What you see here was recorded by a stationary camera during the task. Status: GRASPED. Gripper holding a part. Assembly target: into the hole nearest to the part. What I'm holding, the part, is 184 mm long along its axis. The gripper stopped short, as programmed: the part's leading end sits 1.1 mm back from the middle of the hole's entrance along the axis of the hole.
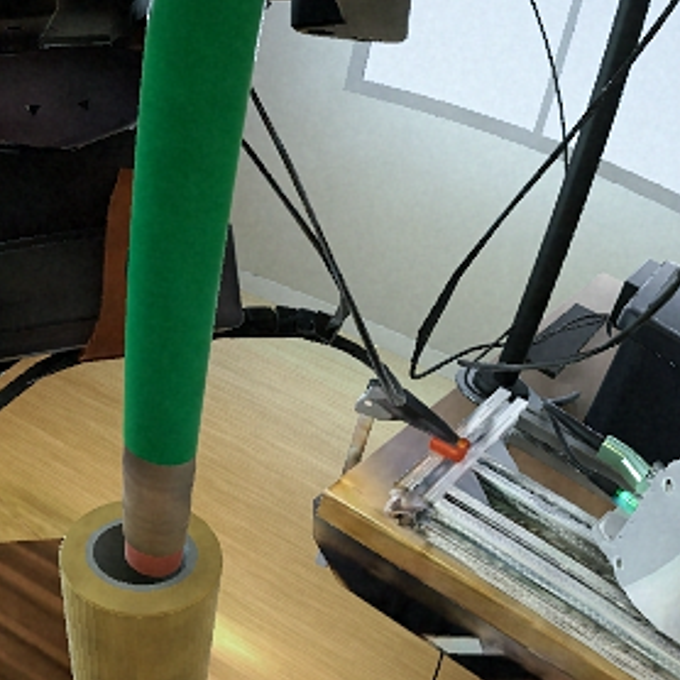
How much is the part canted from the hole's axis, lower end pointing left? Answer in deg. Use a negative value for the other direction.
1
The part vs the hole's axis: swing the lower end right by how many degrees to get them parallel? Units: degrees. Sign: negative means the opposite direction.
1
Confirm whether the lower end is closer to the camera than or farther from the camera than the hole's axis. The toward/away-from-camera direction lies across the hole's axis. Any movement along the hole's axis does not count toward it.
Closer
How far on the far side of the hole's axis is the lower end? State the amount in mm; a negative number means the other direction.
-3
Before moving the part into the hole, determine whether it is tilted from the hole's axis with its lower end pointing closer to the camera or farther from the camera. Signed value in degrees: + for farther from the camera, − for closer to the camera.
8
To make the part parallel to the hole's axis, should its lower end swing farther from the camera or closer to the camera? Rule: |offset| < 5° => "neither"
Closer
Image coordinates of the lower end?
(153, 558)
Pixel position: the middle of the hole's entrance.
(141, 551)
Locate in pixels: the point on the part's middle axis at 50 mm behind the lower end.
(180, 272)
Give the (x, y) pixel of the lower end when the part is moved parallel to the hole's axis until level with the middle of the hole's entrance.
(153, 563)
